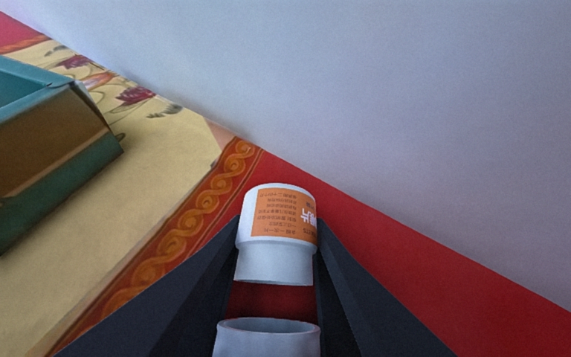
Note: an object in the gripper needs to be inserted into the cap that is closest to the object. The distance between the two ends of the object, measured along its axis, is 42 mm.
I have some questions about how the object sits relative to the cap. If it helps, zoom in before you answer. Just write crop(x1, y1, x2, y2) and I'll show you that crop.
crop(160, 117, 400, 357)
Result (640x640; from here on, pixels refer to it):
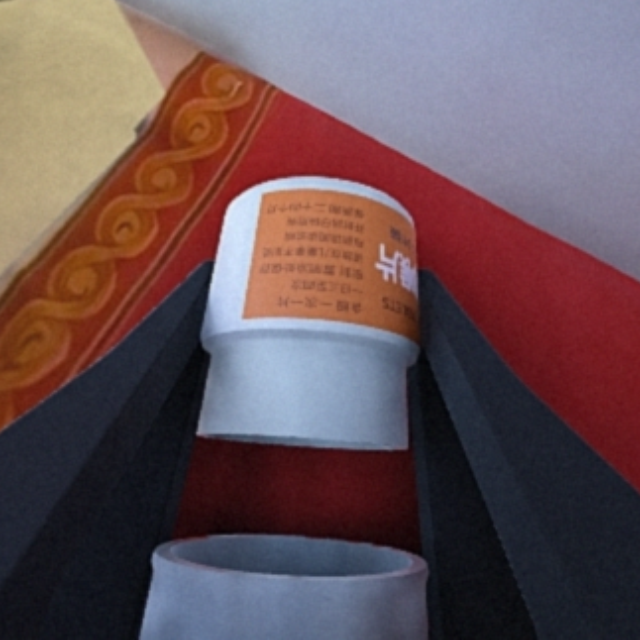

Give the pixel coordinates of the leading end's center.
(302, 442)

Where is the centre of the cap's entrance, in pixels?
(292, 552)

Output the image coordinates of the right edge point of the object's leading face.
(406, 449)

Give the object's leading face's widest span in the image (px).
211 px

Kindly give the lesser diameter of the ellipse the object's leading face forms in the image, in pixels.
9 px

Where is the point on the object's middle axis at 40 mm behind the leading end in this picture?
(319, 229)

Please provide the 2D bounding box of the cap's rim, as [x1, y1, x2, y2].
[168, 536, 412, 576]

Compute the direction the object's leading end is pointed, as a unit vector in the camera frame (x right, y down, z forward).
[-0.05, 0.84, -0.55]

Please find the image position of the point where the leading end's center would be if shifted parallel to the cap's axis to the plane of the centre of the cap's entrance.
(294, 554)

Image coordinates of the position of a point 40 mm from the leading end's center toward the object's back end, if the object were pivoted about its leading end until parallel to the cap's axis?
(318, 229)

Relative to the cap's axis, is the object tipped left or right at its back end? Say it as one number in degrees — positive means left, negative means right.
0

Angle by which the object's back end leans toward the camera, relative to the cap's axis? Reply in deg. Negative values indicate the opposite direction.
0

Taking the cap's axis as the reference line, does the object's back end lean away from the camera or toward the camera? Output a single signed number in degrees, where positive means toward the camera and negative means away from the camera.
0

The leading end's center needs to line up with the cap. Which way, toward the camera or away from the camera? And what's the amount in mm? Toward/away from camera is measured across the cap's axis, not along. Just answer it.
away, 2.3 mm
